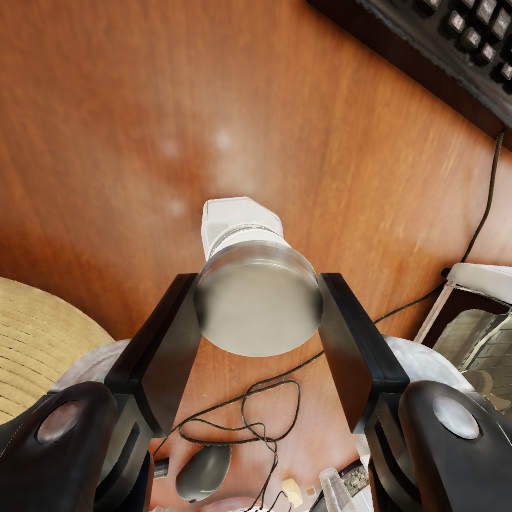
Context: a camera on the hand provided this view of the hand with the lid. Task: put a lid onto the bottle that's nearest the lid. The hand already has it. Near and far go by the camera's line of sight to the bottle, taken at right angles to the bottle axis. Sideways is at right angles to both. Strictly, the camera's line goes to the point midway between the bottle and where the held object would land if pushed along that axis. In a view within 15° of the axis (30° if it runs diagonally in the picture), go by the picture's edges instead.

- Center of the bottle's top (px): (255, 276)
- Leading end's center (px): (257, 293)
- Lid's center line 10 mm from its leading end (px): (257, 312)
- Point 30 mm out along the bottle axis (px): (276, 324)
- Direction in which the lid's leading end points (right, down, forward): [0.01, -0.49, 0.87]
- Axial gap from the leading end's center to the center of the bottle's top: 11.7 mm
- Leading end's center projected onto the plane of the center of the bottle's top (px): (251, 278)
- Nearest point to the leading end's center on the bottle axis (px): (261, 291)
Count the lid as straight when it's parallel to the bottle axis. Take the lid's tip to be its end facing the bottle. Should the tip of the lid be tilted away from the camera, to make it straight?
Yes
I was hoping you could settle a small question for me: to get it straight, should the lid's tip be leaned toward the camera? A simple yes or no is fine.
No
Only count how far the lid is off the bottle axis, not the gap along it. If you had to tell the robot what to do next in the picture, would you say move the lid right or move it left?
I'd say move it right.
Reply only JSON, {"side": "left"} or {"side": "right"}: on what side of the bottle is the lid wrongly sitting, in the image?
{"side": "left"}
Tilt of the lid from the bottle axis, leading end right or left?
Right
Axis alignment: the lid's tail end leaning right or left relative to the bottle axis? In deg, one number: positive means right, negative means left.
-15
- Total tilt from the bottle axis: 15°
